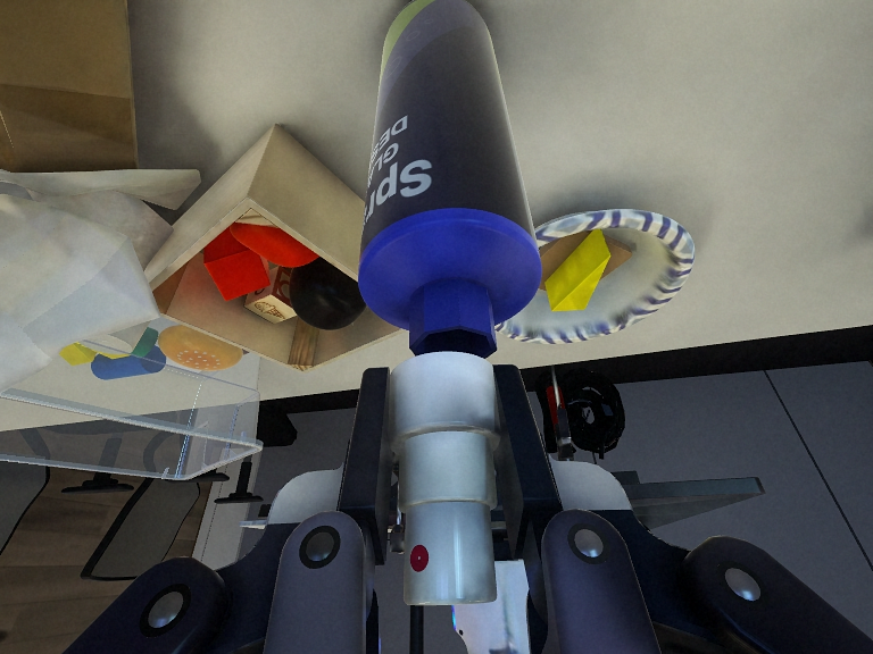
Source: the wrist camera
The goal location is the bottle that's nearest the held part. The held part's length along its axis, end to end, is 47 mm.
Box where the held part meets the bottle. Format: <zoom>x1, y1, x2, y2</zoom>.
<zoom>260, 254, 660, 654</zoom>
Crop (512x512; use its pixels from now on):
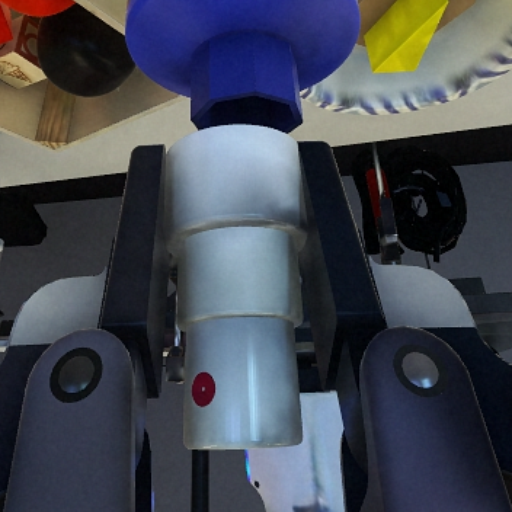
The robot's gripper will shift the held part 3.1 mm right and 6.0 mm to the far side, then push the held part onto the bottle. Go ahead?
Not yet. That move goes the wrong way. Swing the held part's back end 2° to the far side, pivoting on its leading end. Shift the held part 3.1 mm right and 6.0 mm to the near side. Then slide it straight on.
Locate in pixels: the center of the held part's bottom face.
(233, 158)
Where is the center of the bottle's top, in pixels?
(247, 121)
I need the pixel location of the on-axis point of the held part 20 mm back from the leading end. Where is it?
(238, 258)
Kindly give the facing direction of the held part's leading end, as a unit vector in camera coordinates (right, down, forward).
[-0.03, -0.82, 0.57]
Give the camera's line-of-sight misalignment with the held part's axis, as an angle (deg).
63°
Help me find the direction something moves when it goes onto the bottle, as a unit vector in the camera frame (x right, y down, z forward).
[-0.02, -0.84, 0.54]
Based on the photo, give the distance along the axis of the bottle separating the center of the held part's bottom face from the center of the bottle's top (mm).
4.9 mm
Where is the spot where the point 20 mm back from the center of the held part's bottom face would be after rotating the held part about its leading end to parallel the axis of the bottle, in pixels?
(237, 259)
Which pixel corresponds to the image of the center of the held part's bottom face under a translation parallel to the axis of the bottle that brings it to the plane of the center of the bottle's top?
(233, 136)
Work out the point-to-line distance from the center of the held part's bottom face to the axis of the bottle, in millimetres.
6.8 mm
